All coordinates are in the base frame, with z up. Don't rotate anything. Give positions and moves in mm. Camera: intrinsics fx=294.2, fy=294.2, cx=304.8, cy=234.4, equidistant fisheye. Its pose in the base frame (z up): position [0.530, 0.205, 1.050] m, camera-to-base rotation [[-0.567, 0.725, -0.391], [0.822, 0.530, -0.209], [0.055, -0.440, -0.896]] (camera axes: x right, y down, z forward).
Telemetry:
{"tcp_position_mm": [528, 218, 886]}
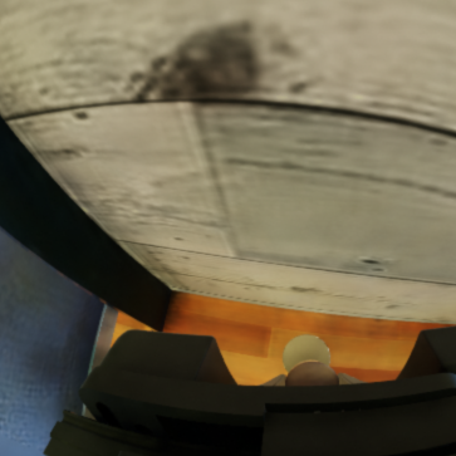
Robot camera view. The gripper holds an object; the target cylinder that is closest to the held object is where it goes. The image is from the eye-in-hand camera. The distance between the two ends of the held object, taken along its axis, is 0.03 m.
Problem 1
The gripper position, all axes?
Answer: [528, 218, 886]

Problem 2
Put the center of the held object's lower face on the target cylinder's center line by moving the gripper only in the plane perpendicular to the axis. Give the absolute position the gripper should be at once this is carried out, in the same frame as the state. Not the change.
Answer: [516, 207, 886]
